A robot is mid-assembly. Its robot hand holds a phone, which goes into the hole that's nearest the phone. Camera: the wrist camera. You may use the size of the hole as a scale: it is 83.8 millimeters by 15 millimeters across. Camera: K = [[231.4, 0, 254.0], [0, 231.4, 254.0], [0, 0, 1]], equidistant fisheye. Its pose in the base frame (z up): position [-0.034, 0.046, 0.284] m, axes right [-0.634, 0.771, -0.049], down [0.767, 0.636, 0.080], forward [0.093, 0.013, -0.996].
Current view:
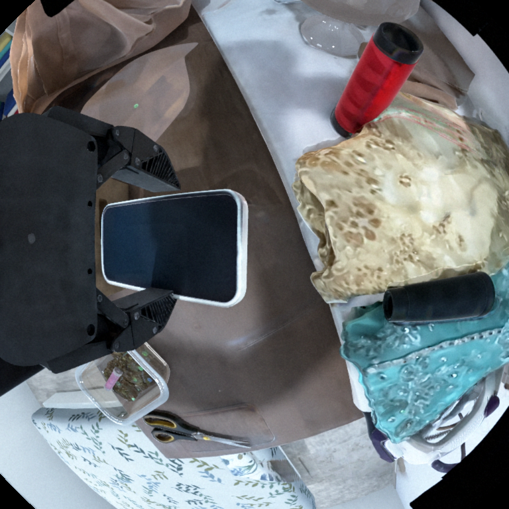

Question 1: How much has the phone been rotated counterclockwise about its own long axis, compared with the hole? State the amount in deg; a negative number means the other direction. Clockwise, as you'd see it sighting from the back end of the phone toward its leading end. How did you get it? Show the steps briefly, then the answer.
Across its leading end, its midline runs from (105, 213) to (105, 274)
Matched to the hole, that would run from (104, 213) to (106, 274)
So it's rolled about 1° clockwise
Answer: -1
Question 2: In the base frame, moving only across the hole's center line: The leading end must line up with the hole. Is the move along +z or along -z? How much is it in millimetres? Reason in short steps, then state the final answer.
Move down in the image ≈ -7.4 mm, along [0.72, 0.69, -0.06]
Move farther from the camera ≈ 8.3 mm, along [-0.04, -0.04, -1.00]
z: -7.4 × -0.06 + 8.3 × -1.0 = -7.9 mm
Answer: -z, 7.9 mm
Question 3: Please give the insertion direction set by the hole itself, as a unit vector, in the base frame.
[0.69, -0.72, 0.00]
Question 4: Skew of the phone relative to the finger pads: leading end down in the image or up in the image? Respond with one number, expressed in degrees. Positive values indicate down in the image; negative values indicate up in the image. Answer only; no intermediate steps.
-1
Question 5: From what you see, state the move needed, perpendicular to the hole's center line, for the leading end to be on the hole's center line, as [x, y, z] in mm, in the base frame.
[-5.7, -5.5, -7.9]
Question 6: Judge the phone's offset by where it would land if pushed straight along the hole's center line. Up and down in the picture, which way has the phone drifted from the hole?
Down
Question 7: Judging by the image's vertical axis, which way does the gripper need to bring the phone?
Up
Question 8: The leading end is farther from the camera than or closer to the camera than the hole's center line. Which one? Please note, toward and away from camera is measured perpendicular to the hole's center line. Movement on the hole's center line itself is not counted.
Closer
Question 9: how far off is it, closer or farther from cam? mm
closer, 8.3 mm
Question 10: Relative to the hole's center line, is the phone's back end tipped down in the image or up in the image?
Down
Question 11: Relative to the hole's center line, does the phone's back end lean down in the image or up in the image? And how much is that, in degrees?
Down, 5°
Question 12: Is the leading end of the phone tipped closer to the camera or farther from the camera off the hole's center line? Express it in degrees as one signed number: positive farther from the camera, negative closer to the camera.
18
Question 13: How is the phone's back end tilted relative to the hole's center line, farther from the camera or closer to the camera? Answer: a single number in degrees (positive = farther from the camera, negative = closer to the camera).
-18
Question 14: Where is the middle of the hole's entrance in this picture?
(104, 236)
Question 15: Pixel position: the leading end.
(104, 243)
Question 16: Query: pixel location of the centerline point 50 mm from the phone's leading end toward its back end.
(133, 244)
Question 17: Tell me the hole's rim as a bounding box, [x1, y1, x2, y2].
[98, 198, 112, 276]
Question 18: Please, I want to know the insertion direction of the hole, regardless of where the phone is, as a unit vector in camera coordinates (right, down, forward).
[-1.00, 0.07, 0.05]
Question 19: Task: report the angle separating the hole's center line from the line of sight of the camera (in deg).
50°
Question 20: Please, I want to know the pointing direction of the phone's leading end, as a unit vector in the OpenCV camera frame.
[-0.94, -0.05, 0.34]
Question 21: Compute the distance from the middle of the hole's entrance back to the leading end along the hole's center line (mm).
6.3 mm
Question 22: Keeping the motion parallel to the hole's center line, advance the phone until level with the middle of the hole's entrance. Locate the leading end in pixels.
(100, 244)
